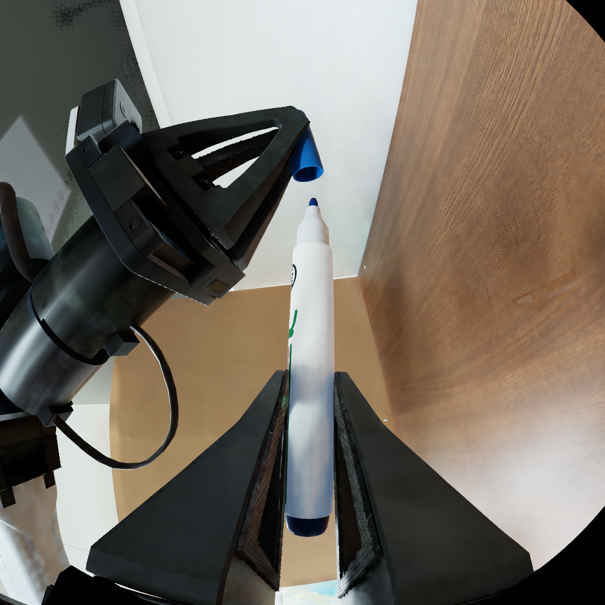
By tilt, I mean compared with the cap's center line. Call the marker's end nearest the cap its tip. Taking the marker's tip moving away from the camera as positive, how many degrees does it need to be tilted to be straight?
-16.8°

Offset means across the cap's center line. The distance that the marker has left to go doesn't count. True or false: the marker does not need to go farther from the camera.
False

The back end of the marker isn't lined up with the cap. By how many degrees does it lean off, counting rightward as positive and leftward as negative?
-11.0°

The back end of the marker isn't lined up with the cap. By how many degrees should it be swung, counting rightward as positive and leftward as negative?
+11.0°
